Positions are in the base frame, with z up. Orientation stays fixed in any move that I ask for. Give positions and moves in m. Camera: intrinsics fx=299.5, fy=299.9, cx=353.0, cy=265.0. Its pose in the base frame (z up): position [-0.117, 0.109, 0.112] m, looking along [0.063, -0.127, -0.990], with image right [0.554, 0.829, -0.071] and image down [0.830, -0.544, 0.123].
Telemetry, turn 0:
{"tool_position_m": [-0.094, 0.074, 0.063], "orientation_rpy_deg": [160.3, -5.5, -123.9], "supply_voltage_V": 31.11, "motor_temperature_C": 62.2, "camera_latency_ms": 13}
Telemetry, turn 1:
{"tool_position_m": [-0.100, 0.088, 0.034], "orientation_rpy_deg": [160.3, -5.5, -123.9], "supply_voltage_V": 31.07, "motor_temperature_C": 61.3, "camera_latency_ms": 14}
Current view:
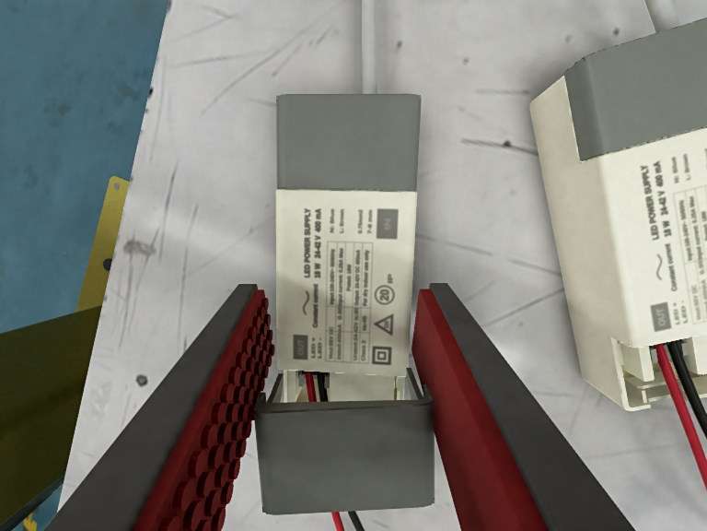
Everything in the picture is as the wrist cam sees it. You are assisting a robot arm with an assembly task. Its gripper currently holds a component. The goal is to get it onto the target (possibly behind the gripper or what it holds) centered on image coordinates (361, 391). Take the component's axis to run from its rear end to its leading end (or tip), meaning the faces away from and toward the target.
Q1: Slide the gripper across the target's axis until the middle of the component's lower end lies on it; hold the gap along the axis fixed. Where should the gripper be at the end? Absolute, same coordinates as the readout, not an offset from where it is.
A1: [-0.097, 0.091, 0.034]
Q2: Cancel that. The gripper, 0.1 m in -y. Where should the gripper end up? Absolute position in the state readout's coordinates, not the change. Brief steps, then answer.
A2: Now at [-0.100, 0.088, 0.034]
Move by [0.000, -0.100, 0.000]
x: -0.100 + 0.000 = -0.100
y: 0.088 - 0.100 = -0.012
z: 0.034 + 0.000 = 0.034
=> [-0.100, -0.012, 0.034]
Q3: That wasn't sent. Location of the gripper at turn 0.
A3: [-0.094, 0.074, 0.063]
